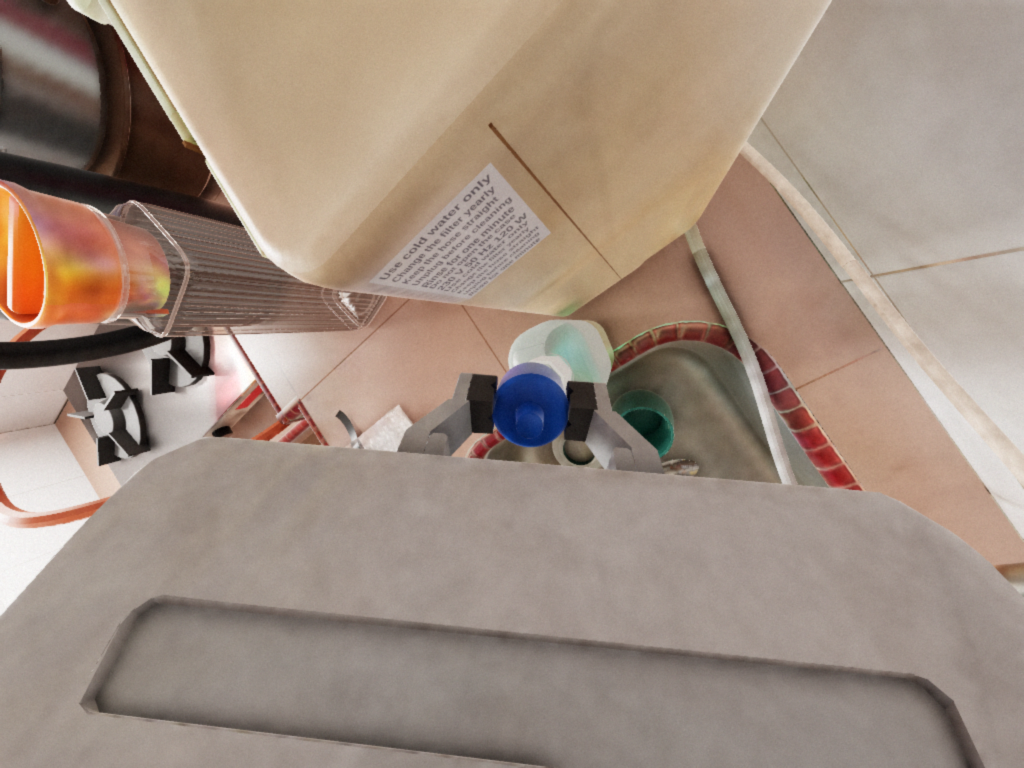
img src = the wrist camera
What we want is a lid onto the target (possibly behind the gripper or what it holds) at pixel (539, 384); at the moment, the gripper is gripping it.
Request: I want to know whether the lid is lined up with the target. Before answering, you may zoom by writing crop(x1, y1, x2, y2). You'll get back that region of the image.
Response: crop(450, 330, 610, 490)
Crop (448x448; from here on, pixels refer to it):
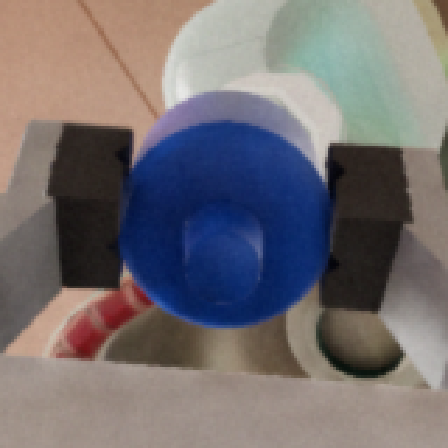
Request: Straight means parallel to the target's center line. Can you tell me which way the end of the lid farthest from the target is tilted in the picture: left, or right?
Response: Right
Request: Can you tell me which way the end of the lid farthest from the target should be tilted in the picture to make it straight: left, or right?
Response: Left
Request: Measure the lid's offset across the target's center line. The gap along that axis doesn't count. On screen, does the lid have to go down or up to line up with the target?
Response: Up
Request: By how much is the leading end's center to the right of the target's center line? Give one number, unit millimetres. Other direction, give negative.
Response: -2.1
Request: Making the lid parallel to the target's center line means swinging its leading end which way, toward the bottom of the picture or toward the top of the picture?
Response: Down
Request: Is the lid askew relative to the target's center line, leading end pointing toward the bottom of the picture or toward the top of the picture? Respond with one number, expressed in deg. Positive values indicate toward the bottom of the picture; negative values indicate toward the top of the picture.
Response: -4
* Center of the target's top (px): [251, 153]
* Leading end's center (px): [227, 179]
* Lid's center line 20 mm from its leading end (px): [224, 221]
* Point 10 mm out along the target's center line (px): [235, 165]
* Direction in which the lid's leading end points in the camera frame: [0.07, -0.25, 0.97]
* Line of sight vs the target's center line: 17°
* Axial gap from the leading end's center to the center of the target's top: 7.0 mm
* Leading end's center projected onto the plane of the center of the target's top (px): [238, 171]
